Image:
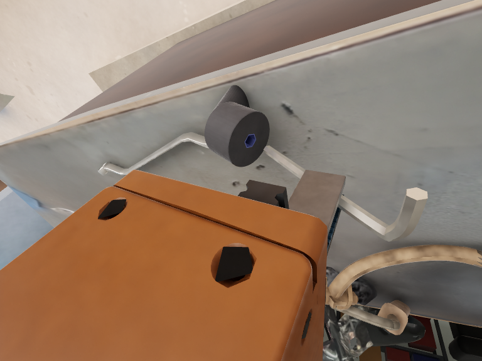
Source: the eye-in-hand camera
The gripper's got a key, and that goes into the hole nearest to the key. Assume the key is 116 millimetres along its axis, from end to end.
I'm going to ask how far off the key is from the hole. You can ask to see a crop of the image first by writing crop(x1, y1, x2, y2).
crop(220, 110, 320, 210)
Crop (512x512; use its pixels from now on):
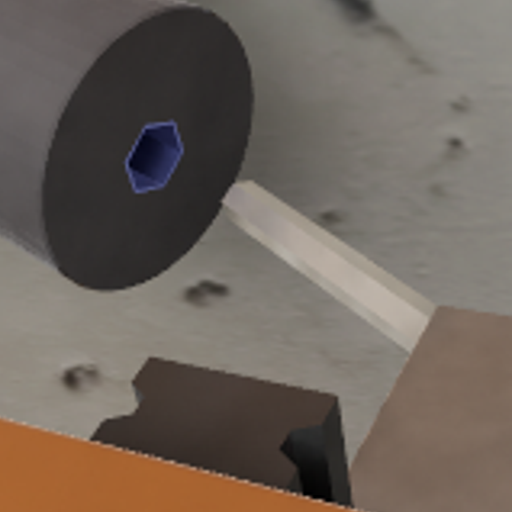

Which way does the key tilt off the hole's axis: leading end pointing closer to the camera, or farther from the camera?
farther

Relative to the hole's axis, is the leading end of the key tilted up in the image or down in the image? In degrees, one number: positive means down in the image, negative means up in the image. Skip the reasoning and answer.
-5

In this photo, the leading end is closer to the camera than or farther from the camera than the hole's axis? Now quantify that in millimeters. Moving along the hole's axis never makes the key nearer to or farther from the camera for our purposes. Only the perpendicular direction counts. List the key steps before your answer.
Leading end at [239, 199], hole at [154, 157]
Gap along the axis ≈ 13.2 mm
Pushed straight in, it lands at [182, 171]
Its miss has a component of 31.1 px farther from the camera
Scale that way ≈ 3.64 px/mm
Offset = 31.1 / 3.64 = 8.5 mm
=> farther, 8.5 mm

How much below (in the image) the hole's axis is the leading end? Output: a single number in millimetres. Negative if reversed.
0.1
